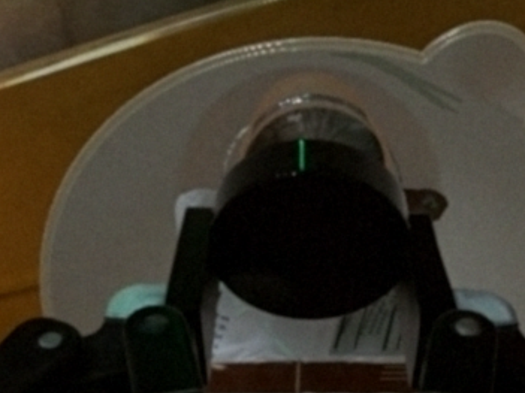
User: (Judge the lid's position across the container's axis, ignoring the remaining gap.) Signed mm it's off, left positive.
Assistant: 2 mm
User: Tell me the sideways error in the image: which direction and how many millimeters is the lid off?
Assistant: Left, 2 mm
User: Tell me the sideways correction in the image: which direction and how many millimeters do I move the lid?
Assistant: Right, 2 mm
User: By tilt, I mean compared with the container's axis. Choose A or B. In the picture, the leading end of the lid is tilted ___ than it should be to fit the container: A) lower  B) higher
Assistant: B
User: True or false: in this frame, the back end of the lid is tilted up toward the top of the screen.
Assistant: False
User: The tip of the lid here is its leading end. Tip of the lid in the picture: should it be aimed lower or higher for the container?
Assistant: lower
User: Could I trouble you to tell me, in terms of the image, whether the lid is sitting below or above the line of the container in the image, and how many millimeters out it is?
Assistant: Below, 3 mm
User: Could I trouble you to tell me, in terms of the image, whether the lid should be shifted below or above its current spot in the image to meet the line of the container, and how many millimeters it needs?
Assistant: Above, 3 mm
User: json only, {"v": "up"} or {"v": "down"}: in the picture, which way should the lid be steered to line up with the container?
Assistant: {"v": "up"}
